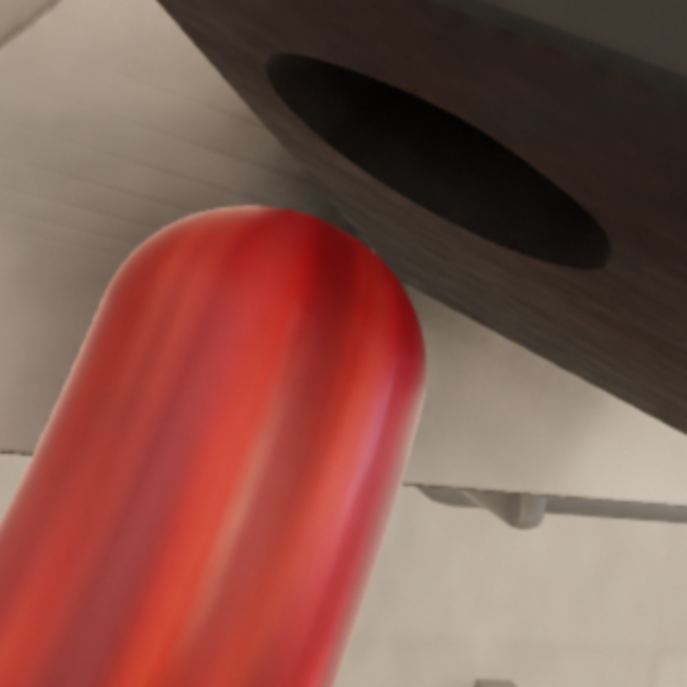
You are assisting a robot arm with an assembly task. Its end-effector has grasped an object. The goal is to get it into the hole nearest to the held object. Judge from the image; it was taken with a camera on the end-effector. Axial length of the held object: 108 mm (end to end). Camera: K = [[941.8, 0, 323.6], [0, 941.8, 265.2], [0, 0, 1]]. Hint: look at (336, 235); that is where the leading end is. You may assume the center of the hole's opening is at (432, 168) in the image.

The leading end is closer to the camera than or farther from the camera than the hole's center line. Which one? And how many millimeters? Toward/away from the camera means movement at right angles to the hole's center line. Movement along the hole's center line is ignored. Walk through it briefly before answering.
Leading end at (336, 235), hole at (432, 168)
Gap along the axis ≈ 6.4 mm
Pushed straight in, it lands at (376, 168)
Its miss has a component of 29.2 px farther from the camera
Scale that way ≈ 2.94 px/mm
Offset = 29.2 / 2.94 = 9.9 mm
So: farther, 9.9 mm
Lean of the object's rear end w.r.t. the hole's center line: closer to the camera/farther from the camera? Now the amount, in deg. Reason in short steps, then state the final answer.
If it were straight, the object would be seen about 83° from end-on
It's seen about 73° from end-on
Its rear end leans 83 - 73 = 10° closer to the camera, so its leading end points farther from the camera
So: closer, 10°
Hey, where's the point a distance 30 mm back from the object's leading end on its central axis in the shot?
(144, 580)
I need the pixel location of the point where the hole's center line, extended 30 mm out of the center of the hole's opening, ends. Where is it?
(208, 538)
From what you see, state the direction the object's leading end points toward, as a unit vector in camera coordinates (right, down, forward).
[0.47, -0.84, 0.26]
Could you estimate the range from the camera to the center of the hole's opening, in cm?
6.8 cm
